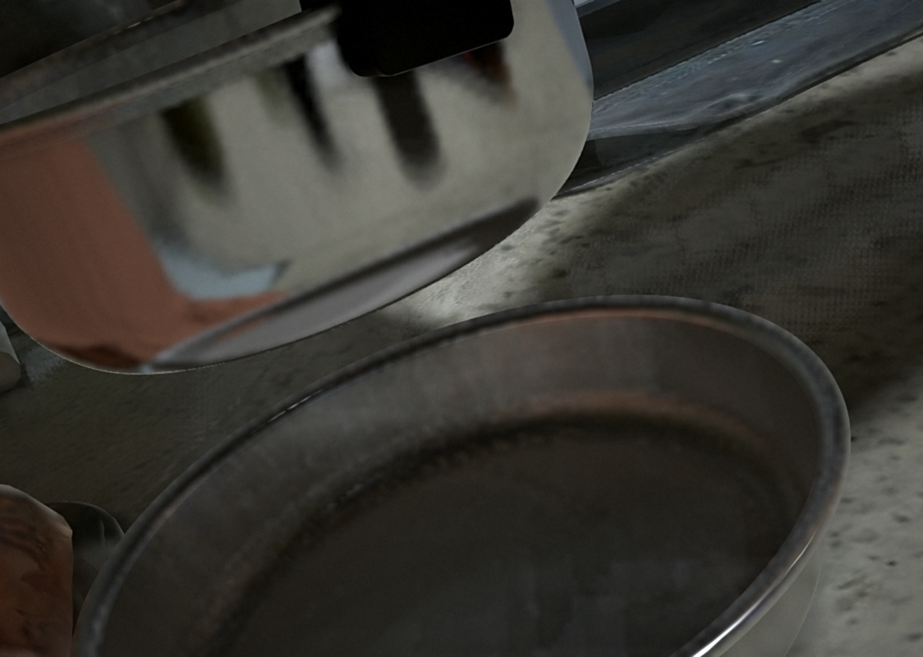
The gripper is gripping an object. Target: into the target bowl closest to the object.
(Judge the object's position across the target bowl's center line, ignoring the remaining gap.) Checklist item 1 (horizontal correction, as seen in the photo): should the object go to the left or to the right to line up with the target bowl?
Right
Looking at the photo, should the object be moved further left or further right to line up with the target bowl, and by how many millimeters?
Further right, 1.7 mm
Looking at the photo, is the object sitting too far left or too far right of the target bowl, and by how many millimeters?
Too far left, 1.7 mm
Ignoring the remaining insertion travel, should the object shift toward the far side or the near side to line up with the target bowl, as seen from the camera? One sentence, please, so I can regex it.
It should shift toward the near side.
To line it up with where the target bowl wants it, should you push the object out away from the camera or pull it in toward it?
Pull in
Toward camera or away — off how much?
21.6 mm away from the camera.
